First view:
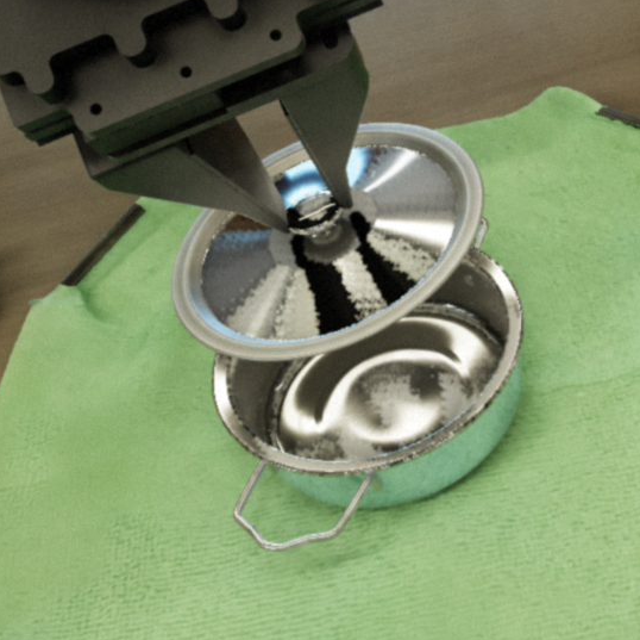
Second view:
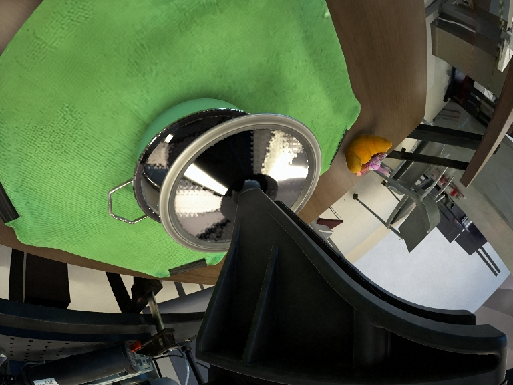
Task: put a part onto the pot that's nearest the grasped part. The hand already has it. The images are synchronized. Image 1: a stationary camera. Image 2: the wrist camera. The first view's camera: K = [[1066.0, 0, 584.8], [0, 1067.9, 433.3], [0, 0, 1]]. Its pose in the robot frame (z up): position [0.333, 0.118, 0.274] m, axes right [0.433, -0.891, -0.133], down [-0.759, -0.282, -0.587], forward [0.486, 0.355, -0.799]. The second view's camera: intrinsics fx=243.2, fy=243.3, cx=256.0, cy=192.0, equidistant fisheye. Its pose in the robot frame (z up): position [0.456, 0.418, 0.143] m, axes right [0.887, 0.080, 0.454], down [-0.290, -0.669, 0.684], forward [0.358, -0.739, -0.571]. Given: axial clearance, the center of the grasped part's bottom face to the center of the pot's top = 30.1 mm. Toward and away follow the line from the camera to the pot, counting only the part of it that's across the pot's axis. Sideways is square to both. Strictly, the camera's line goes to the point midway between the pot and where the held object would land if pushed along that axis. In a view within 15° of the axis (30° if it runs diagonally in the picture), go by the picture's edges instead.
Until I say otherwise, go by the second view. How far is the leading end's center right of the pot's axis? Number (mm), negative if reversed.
14.9

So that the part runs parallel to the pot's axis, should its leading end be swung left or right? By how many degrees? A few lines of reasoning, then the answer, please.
Leading end at (246, 194)
10 mm back along its center line: (254, 206)
If it were straight, that would be at (254, 206)
The difference has a component of 0.1 px left
At about 1.87 px/mm, that's 0.1 / 1.87 = 0.1 mm
Its rear end leans asin(0.1 / 10) = 1° that way, so its leading end points right
Answer: 1° left

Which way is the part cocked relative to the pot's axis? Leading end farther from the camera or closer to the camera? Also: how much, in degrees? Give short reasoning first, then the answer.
If it were straight, the part would be seen about 54° from end-on
It's seen about 49° from end-on
Its rear end leans 54 - 49 = 5° closer to the camera, so its leading end points farther from the camera
Answer: 5° farther

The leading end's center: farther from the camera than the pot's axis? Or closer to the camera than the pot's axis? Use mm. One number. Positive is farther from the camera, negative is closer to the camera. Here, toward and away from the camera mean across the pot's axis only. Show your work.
The second view: leading end at (246, 194), pot at (209, 178)
The first view: leading end at (328, 237), pot at (366, 341)
Let g be the gap along the axis, d the offset away from the second view's camera, and s the offset to the right in the second view
s ≈ 14.9 mm
In the second view it looks 17.1 mm out along the axis: 0.73 g + 0.68 d - 0.04 s = 17.1
In the first view it looks 32.6 mm out along the axis: 0.71 g - 0.36 d + 0.6 s = 32.6
Solving: g = 30.1 mm, d = -6.3 mm
Answer: -6.3
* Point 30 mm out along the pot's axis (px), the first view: (335, 273)
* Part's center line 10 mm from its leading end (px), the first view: (314, 212)
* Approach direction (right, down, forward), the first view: [0.13, 0.59, 0.80]
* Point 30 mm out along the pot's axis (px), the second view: (227, 212)
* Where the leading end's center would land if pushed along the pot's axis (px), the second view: (226, 161)
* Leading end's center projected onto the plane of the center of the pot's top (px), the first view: (359, 306)

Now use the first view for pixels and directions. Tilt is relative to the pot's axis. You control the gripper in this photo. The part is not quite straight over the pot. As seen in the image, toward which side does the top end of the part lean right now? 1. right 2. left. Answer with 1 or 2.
2

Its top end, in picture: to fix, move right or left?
right
